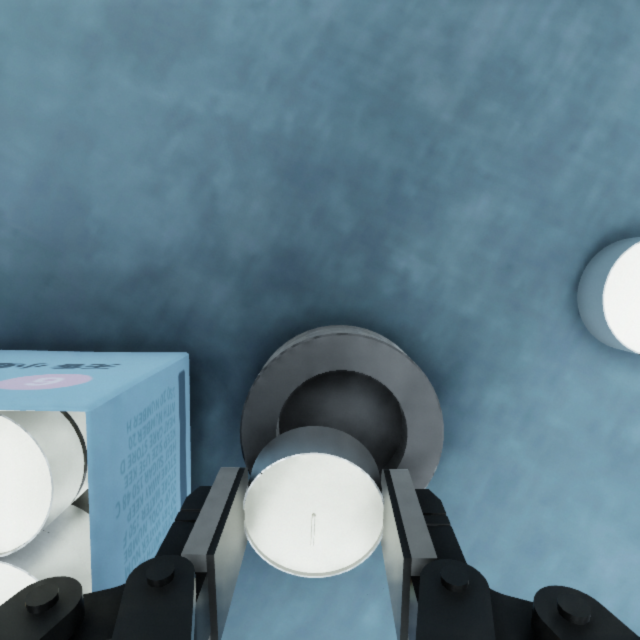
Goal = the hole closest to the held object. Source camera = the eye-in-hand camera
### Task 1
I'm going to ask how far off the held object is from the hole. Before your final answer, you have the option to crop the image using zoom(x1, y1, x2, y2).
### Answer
zoom(90, 300, 430, 640)
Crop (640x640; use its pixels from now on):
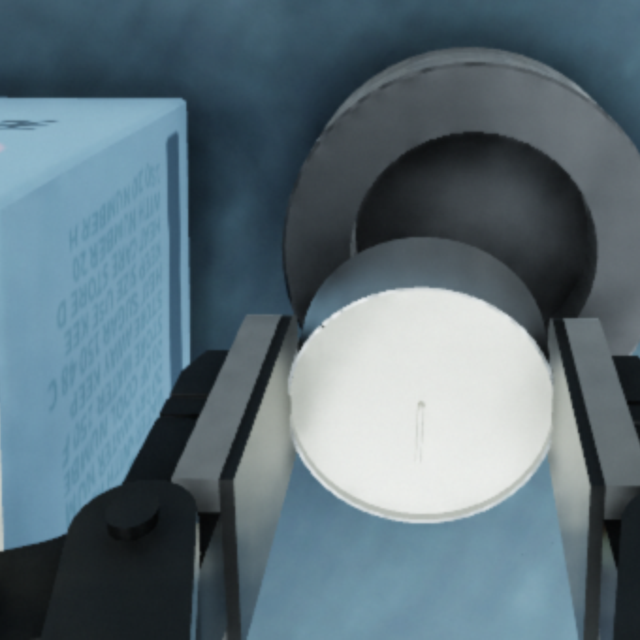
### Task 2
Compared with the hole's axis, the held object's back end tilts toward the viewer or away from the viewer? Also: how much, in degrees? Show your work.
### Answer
If it were straight, the held object would be seen about 25° from end-on
It's seen about 34° from end-on
Its back end leans 34 - 25 = 9° away from the viewer, so its leading end points toward the viewer
Answer: 9 deg away
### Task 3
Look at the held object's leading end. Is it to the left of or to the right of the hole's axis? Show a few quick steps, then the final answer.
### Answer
Leading end at (424, 346), hole at (474, 253)
Gap along the axis ≈ 5.9 mm
Pushed straight in, it lands at (424, 330)
Its miss has a component of 52.1 px to the left
Scale that way ≈ 6.19 px/mm
Offset = 52.1 / 6.19 = 8.4 mm
Answer: left
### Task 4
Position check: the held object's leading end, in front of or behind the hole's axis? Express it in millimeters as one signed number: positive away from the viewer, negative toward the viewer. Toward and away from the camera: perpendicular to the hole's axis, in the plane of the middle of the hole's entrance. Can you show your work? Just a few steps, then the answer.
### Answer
Leading end at (424, 346), hole at (474, 253)
Gap along the axis ≈ 5.9 mm
Pushed straight in, it lands at (424, 330)
Its miss has a component of 75.0 px away from the viewer
Scale that way ≈ 5.98 px/mm
Offset = 75.0 / 5.98 = 12.5 mm
Answer: 12.5
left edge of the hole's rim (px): (350, 257)
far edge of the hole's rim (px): (477, 372)
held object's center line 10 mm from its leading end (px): (422, 387)
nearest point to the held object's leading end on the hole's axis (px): (475, 266)
